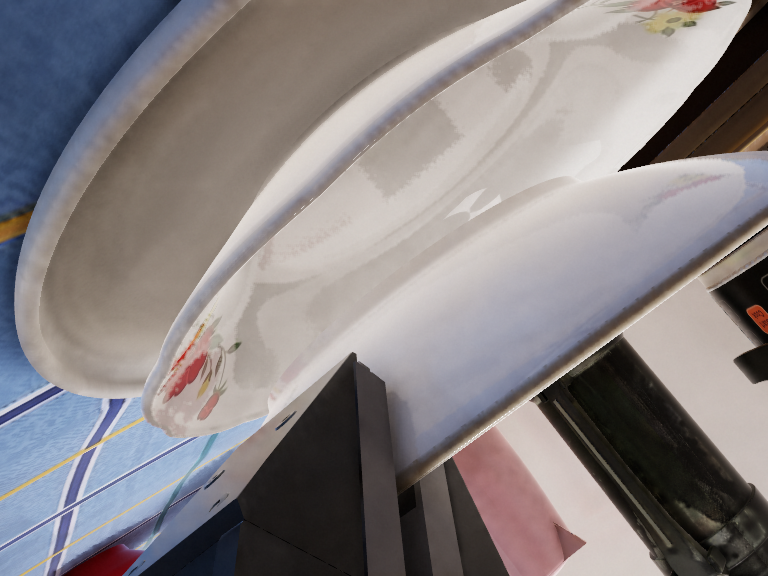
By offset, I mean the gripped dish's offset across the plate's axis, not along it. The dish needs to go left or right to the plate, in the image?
Right

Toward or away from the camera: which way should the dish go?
Away from the camera

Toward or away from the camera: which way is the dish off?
Toward the camera

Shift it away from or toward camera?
Away
